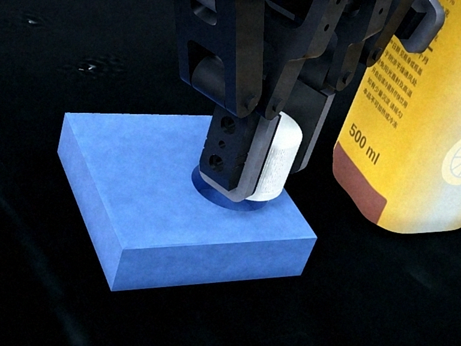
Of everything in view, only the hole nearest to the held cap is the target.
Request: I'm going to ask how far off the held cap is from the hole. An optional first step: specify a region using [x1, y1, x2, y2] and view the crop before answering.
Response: [180, 100, 370, 290]
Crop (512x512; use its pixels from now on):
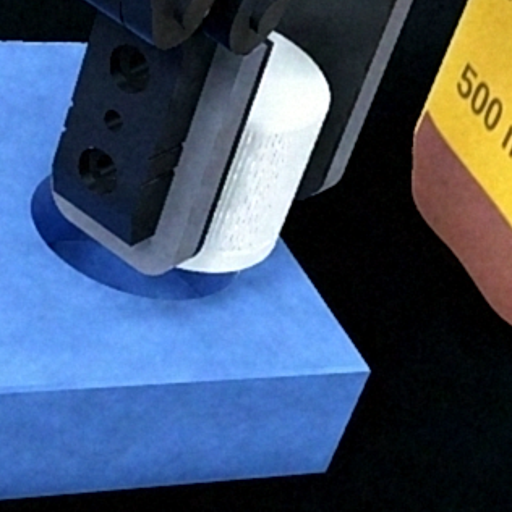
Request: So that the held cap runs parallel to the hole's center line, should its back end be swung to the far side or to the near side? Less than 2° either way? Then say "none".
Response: none
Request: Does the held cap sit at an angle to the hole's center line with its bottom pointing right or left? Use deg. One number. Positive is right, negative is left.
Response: 0
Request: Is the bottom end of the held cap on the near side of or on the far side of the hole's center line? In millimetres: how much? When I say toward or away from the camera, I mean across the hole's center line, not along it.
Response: Near side, 3.5 mm
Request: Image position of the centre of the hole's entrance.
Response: x=137, y=229
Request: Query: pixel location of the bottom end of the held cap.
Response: x=179, y=208
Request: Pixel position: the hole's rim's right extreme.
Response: x=241, y=266
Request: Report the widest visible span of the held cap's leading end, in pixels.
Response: 203 px
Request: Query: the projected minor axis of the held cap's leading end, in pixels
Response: 111 px
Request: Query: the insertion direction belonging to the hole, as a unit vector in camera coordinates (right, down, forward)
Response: [-0.27, 0.79, 0.55]
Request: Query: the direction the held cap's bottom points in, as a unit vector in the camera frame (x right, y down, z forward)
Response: [-0.27, 0.79, 0.55]
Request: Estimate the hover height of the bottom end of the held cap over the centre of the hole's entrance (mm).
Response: 8.1 mm
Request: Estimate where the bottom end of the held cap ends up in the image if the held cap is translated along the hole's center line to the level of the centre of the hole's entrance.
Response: x=163, y=252
